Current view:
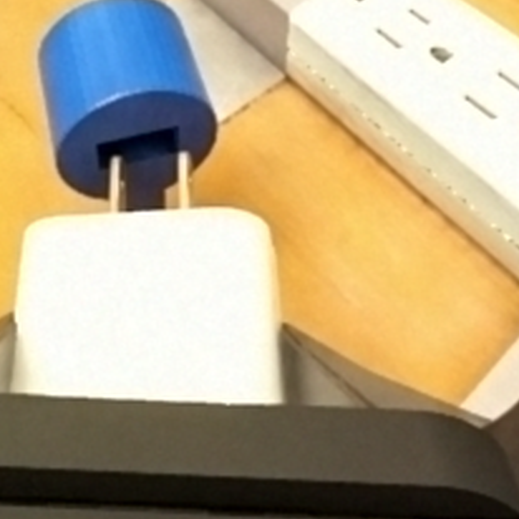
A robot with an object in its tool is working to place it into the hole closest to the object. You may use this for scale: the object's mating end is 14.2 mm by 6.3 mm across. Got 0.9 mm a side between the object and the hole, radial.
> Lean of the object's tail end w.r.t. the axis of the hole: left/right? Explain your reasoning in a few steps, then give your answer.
Leading end at (152, 157)
30 mm back along its center line: (149, 337)
If it were straight, that would be at (198, 319)
The difference has a component of 52.8 px left
At about 6.29 px/mm, that's 52.8 / 6.29 = 8.4 mm
Its tail end leans asin(8.4 / 30) = 16° that way, so its leading end points right
=> left
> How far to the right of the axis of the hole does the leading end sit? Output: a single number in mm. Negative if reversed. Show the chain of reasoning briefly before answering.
Leading end at (152, 157), hole at (138, 148)
Gap along the axis ≈ 2.3 mm
Pushed straight in, it lands at (149, 147)
Its miss has a component of 10.7 px right
Scale that way ≈ 5.28 px/mm
Offset = 10.7 / 5.28 = 2.0 mm
=> +2.0
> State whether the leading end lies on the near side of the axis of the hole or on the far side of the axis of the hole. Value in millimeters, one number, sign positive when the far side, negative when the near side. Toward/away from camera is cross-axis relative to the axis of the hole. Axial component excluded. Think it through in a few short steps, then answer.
Leading end at (152, 157), hole at (138, 148)
Gap along the axis ≈ 2.3 mm
Pushed straight in, it lands at (149, 147)
Its miss has a component of 2.5 px to the far side
Scale that way ≈ 3.24 px/mm
Offset = 2.5 / 3.24 = 0.8 mm
=> +0.8
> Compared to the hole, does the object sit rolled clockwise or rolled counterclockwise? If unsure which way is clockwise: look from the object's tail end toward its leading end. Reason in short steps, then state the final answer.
Across its leading end, its midline runs from (115, 159) to (189, 154)
Matched to the hole, that would run from (114, 156) to (190, 158)
So it's rolled about 11° counterclockwise
=> counterclockwise
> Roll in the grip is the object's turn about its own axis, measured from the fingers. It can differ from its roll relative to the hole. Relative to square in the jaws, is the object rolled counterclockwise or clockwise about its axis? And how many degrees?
13° counterclockwise
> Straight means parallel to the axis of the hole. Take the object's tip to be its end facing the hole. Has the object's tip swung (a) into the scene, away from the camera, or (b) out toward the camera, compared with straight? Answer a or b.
b
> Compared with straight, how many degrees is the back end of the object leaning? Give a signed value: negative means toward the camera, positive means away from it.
+7°
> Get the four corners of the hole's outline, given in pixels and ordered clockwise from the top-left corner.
(96, 143), (178, 125), (179, 152), (98, 170)
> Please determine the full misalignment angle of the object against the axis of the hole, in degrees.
18
